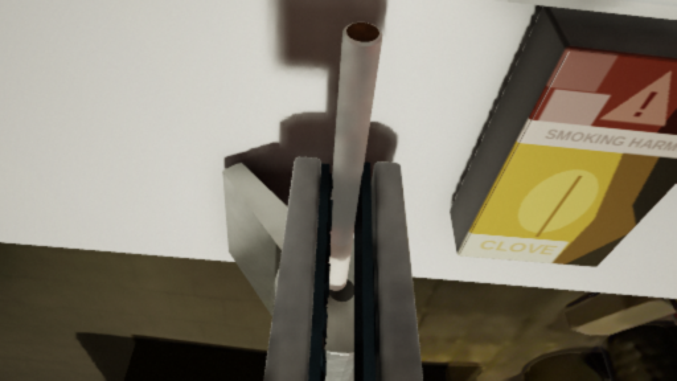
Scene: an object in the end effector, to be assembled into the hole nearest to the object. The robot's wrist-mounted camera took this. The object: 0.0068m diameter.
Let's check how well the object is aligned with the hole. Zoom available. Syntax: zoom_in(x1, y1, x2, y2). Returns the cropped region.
zoom_in(230, 230, 370, 370)
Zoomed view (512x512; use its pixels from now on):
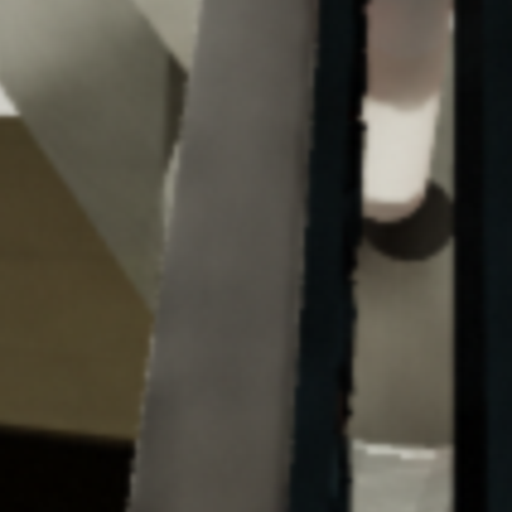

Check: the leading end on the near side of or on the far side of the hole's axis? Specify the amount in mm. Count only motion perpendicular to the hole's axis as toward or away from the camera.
far side, 0.2 mm

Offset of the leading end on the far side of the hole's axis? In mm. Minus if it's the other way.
+0.2

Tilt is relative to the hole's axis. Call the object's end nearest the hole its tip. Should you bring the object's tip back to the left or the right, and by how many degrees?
The left, 3°

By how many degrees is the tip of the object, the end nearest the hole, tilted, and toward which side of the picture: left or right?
3° to the right

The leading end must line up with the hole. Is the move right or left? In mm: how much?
right, 2.3 mm
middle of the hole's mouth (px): (406, 215)
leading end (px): (385, 186)
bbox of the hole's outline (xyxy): [356, 171, 456, 261]
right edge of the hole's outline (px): (455, 228)
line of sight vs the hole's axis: 31°
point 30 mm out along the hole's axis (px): (460, 11)
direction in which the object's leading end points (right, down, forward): [-0.06, 0.62, 0.78]
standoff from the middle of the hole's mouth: 3.5 mm
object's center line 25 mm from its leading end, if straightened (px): (426, 13)
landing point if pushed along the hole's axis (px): (380, 207)
